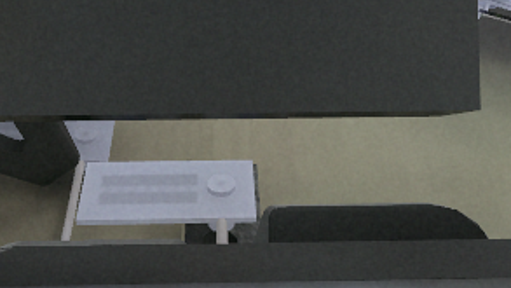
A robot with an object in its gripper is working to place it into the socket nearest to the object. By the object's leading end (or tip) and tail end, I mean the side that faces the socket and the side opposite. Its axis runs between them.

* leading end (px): [221, 223]
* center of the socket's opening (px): [220, 241]
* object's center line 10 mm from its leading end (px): [221, 189]
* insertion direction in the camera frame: [-0.10, 0.83, 0.55]
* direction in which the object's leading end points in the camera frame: [-0.01, 0.83, 0.56]
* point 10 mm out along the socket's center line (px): [224, 208]
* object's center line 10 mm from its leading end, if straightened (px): [225, 189]
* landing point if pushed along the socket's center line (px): [220, 233]
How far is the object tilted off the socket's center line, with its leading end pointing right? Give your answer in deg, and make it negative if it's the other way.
5
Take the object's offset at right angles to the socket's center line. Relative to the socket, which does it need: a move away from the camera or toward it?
toward
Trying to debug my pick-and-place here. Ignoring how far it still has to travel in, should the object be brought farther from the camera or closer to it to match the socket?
Closer
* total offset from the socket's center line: 2.8 mm
